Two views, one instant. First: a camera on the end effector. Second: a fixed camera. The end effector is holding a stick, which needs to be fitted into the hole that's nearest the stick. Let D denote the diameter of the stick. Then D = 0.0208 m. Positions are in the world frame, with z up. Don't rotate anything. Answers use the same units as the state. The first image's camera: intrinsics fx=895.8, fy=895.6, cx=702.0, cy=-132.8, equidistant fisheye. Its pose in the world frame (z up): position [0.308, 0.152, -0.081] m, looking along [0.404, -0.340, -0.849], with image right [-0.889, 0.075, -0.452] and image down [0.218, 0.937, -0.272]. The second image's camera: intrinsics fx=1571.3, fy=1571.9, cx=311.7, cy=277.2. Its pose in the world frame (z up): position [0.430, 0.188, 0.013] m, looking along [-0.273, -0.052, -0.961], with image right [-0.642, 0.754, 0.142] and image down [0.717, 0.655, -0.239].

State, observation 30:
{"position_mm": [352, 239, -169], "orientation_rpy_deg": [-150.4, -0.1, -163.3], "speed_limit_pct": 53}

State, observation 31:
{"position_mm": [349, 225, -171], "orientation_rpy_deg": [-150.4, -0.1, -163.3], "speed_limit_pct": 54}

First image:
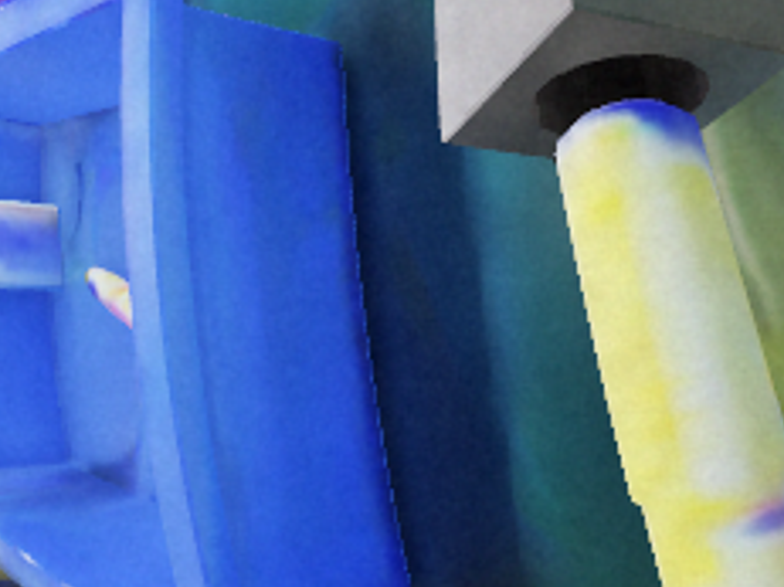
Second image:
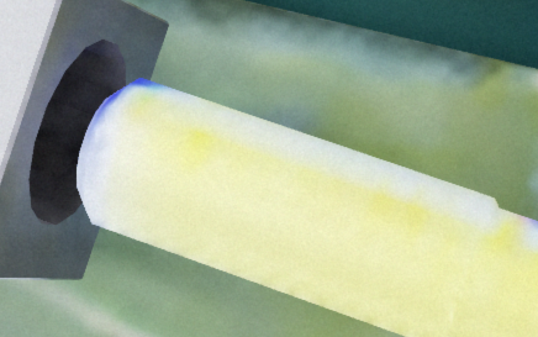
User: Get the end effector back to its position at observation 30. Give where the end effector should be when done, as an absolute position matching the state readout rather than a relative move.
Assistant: [352, 239, -169]

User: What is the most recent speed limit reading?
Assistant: 54%

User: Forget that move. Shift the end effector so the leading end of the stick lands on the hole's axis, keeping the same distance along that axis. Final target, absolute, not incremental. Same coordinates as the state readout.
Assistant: [349, 225, -171]
